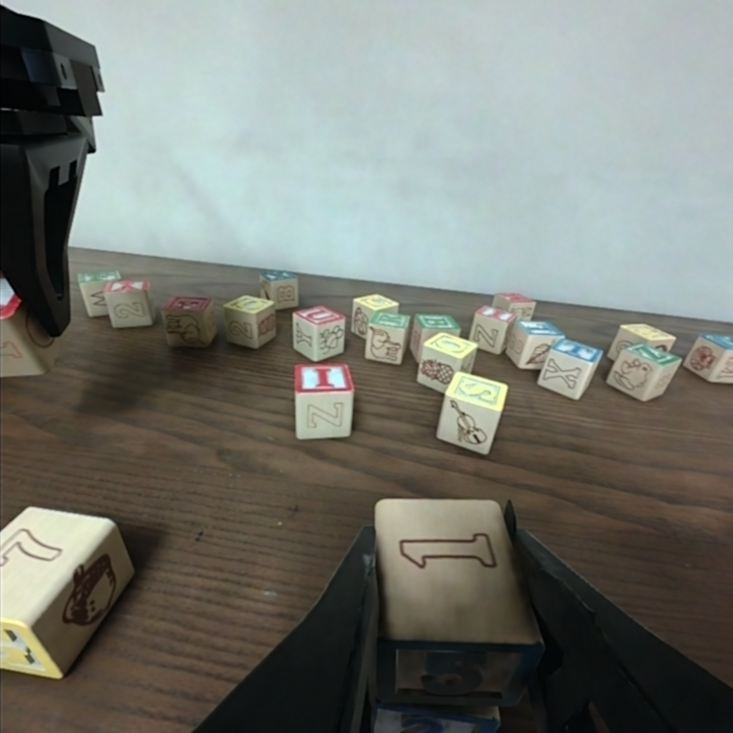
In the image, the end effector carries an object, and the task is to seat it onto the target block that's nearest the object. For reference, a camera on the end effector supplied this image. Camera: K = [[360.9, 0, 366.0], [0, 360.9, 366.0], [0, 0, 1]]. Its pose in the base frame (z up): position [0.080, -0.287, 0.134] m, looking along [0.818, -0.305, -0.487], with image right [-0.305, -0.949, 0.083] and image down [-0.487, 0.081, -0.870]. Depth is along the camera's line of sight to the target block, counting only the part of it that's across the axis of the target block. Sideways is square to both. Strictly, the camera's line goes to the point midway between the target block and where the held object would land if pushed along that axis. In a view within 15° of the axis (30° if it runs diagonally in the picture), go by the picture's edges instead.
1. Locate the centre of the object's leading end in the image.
(437, 626)

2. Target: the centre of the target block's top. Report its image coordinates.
(431, 634)

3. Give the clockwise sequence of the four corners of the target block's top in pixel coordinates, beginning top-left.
(380, 568), (477, 582), (501, 722), (372, 701)

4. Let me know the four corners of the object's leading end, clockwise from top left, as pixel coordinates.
(378, 566), (482, 568), (515, 708), (377, 703)

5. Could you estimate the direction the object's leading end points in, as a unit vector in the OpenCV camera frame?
[0.04, 0.85, 0.52]

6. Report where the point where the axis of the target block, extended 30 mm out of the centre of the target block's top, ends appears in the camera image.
(455, 563)

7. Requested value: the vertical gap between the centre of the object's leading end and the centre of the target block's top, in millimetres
3.7

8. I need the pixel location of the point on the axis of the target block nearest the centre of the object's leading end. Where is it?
(434, 626)

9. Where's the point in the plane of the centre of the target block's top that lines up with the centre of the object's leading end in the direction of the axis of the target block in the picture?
(434, 634)

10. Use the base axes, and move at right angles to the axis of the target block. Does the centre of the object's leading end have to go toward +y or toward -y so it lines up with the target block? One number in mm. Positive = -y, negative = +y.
-0.6

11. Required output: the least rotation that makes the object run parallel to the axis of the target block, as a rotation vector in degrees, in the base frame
[7, 0, 0]

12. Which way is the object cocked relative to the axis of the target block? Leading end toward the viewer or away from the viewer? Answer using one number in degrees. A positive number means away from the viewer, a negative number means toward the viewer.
5.1

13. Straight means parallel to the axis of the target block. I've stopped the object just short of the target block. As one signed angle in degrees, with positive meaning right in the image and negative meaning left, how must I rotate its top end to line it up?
4.9°

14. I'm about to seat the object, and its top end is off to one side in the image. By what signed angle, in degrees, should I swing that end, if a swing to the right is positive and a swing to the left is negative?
4.9°

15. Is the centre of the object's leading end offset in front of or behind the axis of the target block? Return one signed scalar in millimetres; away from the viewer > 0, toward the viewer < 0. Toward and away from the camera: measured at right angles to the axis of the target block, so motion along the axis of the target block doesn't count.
0.3

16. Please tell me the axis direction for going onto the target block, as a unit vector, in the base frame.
[0.00, 0.00, -1.00]

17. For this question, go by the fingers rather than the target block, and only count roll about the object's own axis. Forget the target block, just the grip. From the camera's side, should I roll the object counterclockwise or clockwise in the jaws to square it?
clockwise

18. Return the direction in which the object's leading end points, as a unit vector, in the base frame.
[0.00, -0.12, -0.99]

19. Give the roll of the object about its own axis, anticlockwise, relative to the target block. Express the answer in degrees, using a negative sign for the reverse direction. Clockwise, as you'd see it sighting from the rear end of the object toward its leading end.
3.3
